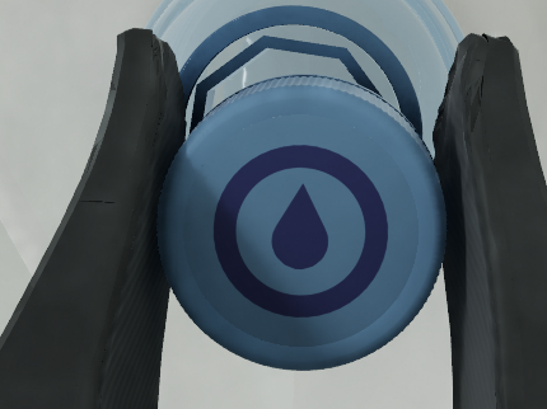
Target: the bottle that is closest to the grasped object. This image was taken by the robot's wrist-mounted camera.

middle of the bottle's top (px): (289, 141)
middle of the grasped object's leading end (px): (305, 209)
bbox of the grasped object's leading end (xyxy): [170, 74, 441, 342]
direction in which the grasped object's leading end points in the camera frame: [0.04, -0.09, 1.00]

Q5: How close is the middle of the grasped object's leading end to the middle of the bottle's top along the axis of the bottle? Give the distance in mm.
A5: Hard to tell when looking along the axis: probably 1 to 17 mm. A look from the side would help.
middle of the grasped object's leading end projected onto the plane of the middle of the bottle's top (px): (305, 205)

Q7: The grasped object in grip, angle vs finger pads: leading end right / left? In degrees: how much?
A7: 0°

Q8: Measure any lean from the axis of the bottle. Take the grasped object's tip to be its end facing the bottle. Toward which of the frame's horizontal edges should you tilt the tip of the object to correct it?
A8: Toward the bottom edge

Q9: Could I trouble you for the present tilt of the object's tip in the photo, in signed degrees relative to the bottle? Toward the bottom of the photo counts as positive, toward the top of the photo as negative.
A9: -3°

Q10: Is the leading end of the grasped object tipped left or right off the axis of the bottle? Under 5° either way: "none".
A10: none

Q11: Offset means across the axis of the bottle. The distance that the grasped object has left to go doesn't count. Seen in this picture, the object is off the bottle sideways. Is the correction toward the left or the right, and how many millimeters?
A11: Toward the left, 2.0 mm

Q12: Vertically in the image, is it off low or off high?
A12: Low

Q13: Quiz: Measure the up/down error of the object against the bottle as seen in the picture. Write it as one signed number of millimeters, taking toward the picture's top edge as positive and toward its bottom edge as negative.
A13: -7.6 mm
